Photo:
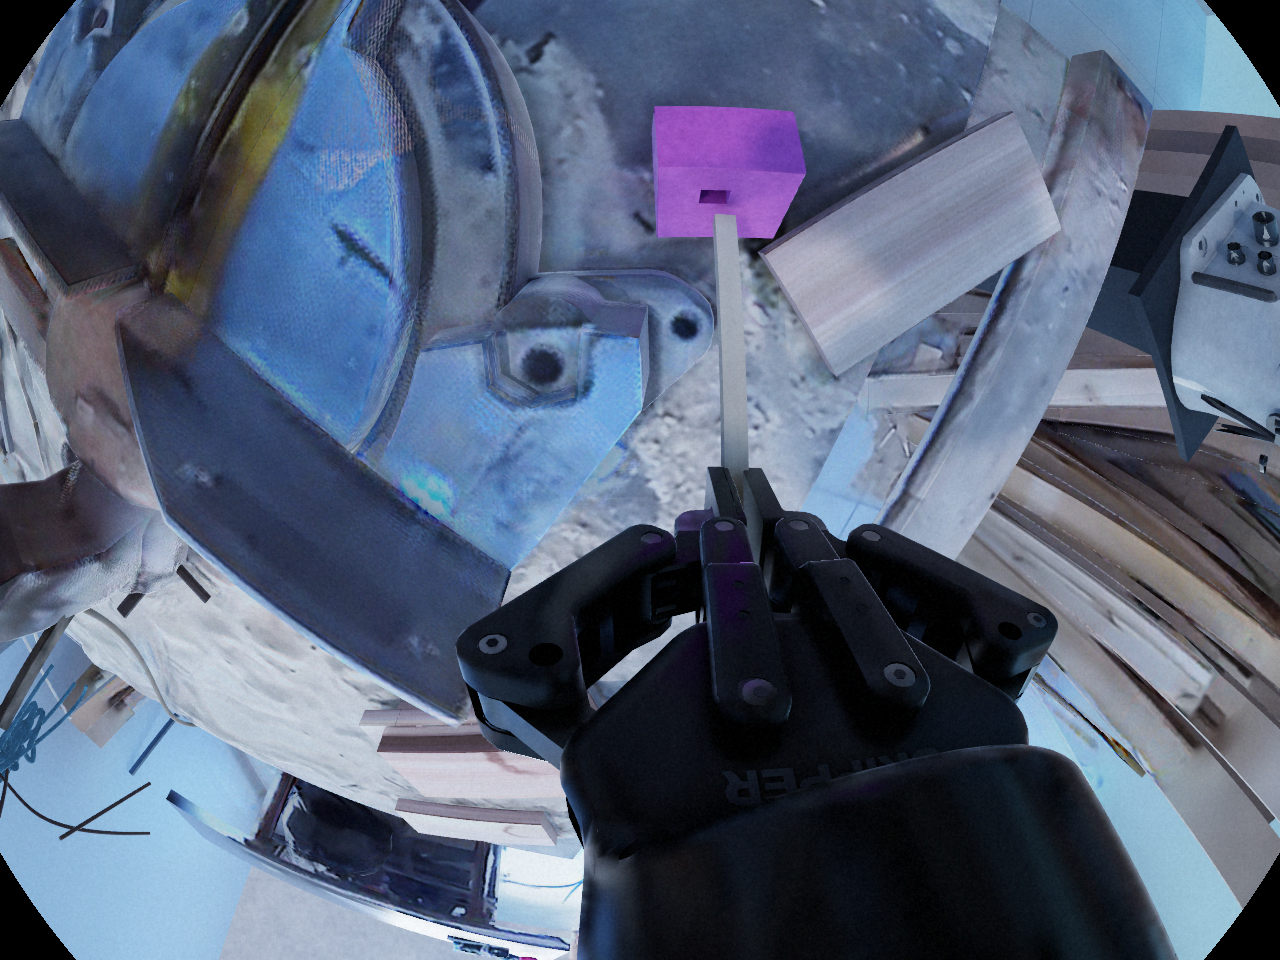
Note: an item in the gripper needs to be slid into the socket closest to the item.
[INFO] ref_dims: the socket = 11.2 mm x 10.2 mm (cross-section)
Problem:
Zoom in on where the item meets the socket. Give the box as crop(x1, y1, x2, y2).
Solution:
crop(620, 160, 780, 320)
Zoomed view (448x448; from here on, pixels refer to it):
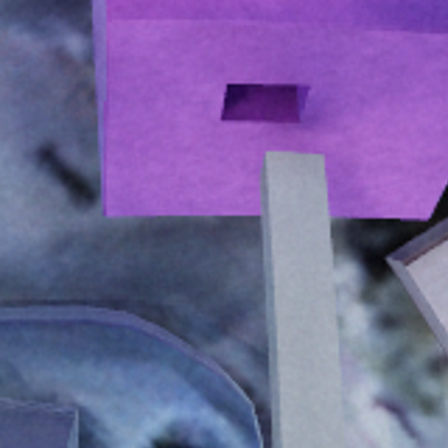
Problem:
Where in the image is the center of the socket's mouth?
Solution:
(264, 103)
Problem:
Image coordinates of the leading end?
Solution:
(291, 166)
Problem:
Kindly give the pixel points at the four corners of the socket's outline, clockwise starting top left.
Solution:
(226, 83), (310, 85), (300, 122), (220, 121)
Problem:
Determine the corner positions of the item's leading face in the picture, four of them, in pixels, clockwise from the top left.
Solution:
(265, 150), (323, 154), (315, 182), (259, 179)
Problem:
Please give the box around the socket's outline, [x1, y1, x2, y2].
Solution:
[220, 83, 310, 122]
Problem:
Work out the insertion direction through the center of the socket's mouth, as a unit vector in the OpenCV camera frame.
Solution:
[-0.03, -1.00, 0.00]
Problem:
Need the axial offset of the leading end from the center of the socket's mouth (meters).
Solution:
0.0070
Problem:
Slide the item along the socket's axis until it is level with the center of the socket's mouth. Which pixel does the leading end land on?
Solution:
(286, 124)
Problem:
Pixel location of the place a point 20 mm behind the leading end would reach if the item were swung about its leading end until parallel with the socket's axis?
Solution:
(302, 294)
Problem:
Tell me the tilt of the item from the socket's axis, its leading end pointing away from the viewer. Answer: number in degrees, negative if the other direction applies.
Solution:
7
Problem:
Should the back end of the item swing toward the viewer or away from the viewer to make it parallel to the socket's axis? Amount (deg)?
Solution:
7° away
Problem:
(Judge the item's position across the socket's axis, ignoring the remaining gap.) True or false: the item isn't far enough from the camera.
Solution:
False
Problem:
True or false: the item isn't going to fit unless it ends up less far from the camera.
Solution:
True
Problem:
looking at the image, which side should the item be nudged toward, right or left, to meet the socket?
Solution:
left
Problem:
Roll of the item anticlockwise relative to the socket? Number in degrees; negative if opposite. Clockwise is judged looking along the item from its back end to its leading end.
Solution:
-1
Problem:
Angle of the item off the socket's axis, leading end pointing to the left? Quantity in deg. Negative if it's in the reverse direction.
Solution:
-1
